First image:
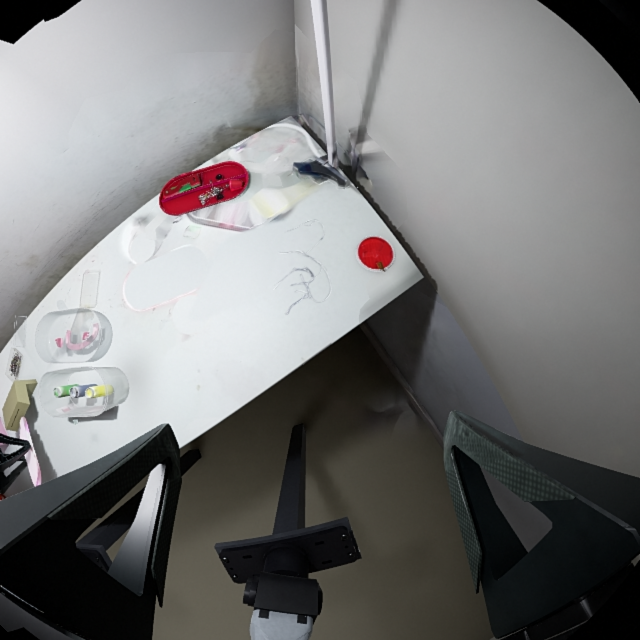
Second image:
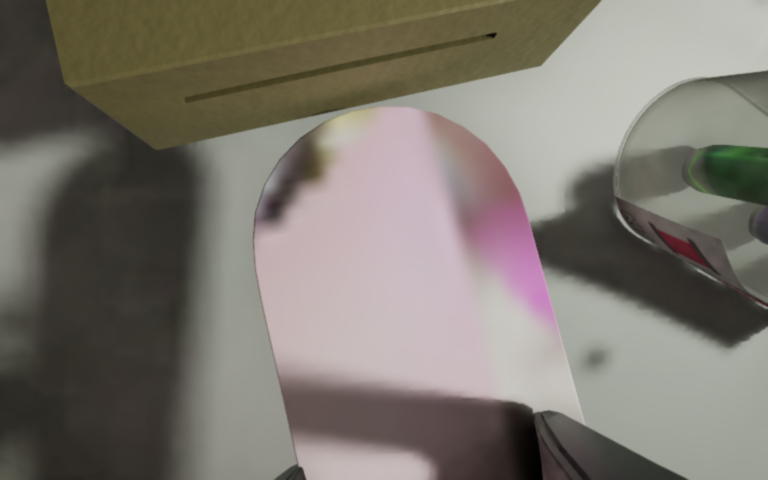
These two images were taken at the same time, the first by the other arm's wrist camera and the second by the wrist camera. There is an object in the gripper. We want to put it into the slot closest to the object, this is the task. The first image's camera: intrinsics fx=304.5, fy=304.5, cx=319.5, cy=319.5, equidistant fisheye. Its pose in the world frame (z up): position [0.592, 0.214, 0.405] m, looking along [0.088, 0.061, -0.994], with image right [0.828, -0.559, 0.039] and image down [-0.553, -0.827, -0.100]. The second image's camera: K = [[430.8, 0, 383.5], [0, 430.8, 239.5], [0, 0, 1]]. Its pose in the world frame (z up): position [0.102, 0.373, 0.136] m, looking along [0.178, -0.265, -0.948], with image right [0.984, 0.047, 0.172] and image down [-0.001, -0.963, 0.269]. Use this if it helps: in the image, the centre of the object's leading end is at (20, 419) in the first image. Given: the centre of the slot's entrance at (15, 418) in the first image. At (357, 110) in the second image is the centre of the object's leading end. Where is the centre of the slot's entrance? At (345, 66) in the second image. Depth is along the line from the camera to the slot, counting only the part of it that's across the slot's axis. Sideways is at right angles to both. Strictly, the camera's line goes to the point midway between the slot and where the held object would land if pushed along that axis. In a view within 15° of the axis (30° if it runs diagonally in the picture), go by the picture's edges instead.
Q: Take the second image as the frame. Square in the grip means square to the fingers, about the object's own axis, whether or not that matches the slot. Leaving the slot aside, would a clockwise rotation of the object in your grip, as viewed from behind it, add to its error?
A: Yes
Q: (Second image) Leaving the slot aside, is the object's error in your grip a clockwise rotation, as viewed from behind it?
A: Yes
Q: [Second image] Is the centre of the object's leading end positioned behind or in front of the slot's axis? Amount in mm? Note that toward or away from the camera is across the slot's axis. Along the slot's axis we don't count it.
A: behind, 11.1 mm
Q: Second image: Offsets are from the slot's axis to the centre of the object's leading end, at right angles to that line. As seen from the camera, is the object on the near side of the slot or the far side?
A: far
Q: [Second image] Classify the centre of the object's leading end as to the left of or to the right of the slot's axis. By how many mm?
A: 0.0 mm
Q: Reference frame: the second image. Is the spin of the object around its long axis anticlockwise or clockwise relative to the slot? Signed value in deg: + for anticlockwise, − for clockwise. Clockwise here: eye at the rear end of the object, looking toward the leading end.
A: 4.8
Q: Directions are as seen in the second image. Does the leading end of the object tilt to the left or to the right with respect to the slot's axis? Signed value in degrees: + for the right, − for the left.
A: 0.9
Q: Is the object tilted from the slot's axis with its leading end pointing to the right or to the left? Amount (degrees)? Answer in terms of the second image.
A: right, 0.9°
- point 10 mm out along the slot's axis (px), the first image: (16, 422)
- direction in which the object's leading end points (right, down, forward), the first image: [-0.71, -0.58, 0.40]
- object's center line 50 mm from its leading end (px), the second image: (429, 390)
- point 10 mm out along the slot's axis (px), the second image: (362, 128)
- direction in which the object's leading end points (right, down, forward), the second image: [-0.25, -0.97, 0.07]
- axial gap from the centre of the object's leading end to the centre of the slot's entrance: 2.8 mm
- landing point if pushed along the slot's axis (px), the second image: (353, 95)
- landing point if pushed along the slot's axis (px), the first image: (20, 418)
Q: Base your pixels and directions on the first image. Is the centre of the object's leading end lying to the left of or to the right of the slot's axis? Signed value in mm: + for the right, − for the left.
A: 10.5
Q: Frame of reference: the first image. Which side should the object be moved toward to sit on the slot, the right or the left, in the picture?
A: left
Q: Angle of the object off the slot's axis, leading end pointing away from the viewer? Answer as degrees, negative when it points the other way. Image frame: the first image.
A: -0.8
